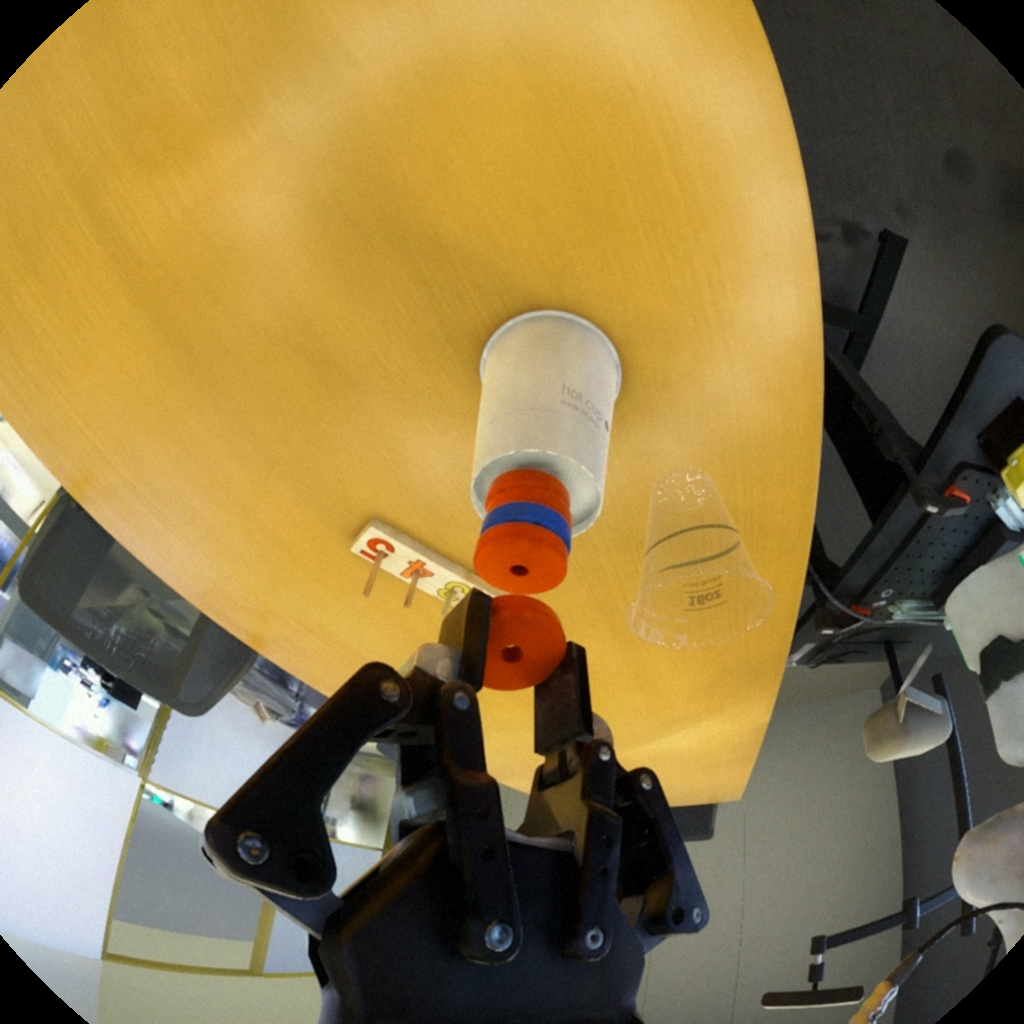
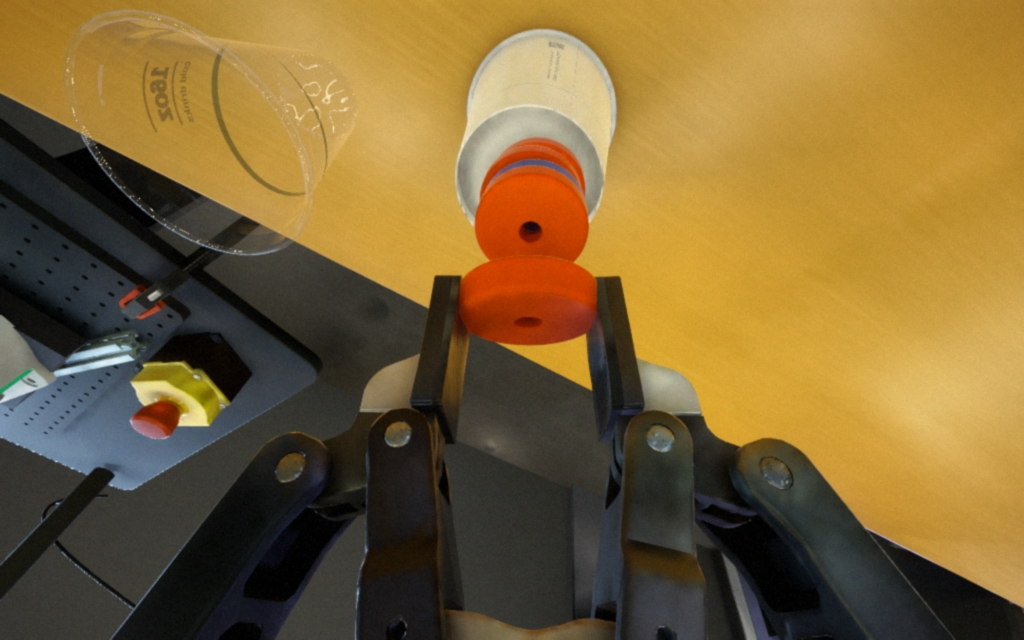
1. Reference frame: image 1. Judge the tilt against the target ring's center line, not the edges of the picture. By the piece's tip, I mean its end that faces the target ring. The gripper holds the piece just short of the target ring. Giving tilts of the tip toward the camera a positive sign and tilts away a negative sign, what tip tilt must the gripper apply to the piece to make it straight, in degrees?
+26°
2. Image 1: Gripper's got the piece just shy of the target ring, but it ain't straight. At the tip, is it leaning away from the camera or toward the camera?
Away
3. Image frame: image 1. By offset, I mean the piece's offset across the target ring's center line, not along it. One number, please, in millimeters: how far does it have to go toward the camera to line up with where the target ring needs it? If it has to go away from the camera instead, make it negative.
-2.3 mm
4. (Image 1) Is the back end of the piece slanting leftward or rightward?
It slants rightward.
